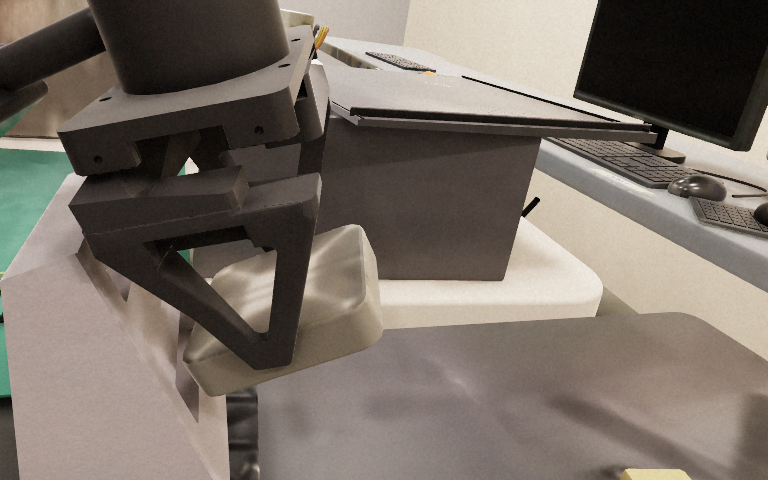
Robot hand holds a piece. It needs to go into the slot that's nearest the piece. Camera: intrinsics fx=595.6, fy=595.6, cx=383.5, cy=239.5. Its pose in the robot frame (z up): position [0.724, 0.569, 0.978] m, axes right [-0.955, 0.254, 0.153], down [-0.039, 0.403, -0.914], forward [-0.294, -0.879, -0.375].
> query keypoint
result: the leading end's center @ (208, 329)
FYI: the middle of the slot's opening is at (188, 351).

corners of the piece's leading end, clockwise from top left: (213, 273), (231, 303), (202, 396), (177, 362)
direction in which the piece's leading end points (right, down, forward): [-0.94, 0.32, 0.14]
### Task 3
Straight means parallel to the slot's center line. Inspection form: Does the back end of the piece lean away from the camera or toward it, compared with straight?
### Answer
The back end leans 15° toward the camera.
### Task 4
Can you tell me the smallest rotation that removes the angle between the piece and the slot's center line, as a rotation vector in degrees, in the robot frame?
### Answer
[6, -5, 13]
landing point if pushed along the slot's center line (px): (182, 339)
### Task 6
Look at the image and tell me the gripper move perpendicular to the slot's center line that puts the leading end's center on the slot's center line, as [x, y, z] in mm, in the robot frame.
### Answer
[-2.9, 0.0, -6.3]
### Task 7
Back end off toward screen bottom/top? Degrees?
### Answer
Toward screen bottom, 3°
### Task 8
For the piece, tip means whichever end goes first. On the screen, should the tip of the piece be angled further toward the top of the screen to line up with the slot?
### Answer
No
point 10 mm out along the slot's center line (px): (211, 343)
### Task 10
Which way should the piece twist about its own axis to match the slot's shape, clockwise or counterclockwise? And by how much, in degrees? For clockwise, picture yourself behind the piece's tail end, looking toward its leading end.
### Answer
0°
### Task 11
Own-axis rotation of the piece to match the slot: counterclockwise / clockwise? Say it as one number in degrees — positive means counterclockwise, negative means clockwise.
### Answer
0
